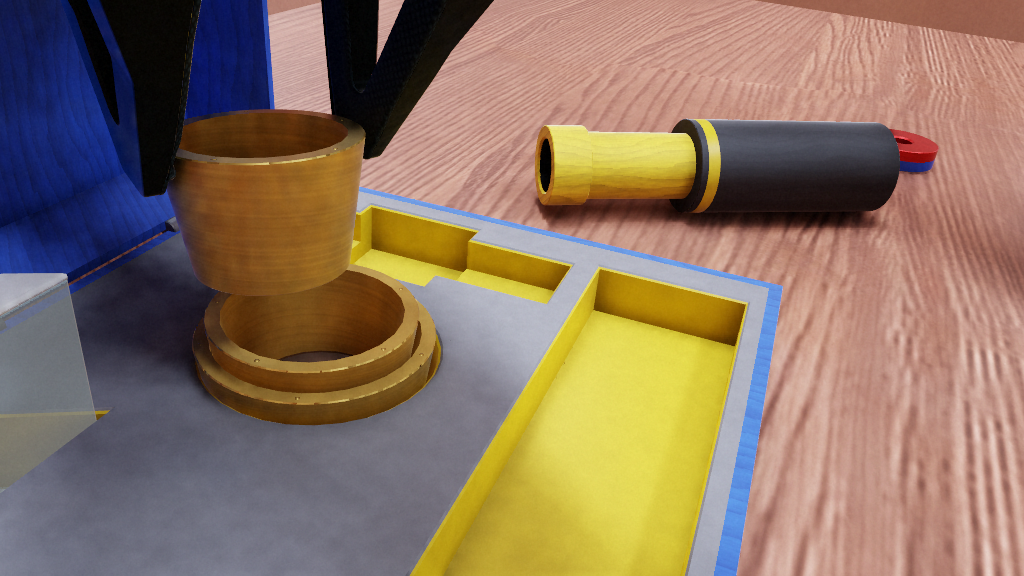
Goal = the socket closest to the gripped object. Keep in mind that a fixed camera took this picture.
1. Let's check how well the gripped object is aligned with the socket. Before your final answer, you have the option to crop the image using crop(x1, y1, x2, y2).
crop(0, 0, 540, 540)
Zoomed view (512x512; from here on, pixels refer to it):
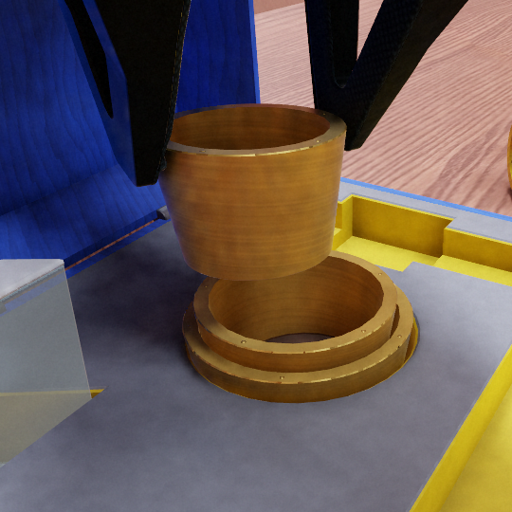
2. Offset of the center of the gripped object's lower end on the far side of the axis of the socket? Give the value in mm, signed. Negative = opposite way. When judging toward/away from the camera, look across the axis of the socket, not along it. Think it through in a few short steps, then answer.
Leading end at [259, 250], socket at [298, 294]
Gap along the axis ≈ 15.1 mm
Pushed straight in, it lands at [263, 304]
Its miss has a component of 7.6 px towards the camera
Scale that way ≈ 2.09 px/mm
Offset = 7.6 / 2.09 = 3.6 mm
=> -3.6
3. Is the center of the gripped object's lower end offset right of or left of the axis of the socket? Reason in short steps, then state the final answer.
Leading end at [259, 250], socket at [298, 294]
Gap along the axis ≈ 15.1 mm
Pushed straight in, it lands at [263, 304]
Its miss has a component of 35.1 px left
Scale that way ≈ 4.11 px/mm
Offset = 35.1 / 4.11 = 8.5 mm
=> Left
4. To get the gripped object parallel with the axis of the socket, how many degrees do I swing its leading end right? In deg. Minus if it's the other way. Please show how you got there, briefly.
Leading end at [259, 250]
30 mm back along its center line: [247, 127]
If it were straight, that would be at [251, 130]
The difference has a component of 4.1 px left
At about 4.71 px/mm, that's 4.1 / 4.71 = 0.9 mm
Its top leans asin(0.9 / 30) = 2° that way, so its leading end points right
=> -2
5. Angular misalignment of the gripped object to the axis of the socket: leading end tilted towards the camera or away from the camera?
Towards
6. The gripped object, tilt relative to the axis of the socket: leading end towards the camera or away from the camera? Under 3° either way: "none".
Towards
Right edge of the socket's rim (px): [382, 289]
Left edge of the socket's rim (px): [208, 299]
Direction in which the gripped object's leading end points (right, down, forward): [-0.04, 0.90, 0.43]
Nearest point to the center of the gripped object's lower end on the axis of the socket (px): [295, 241]
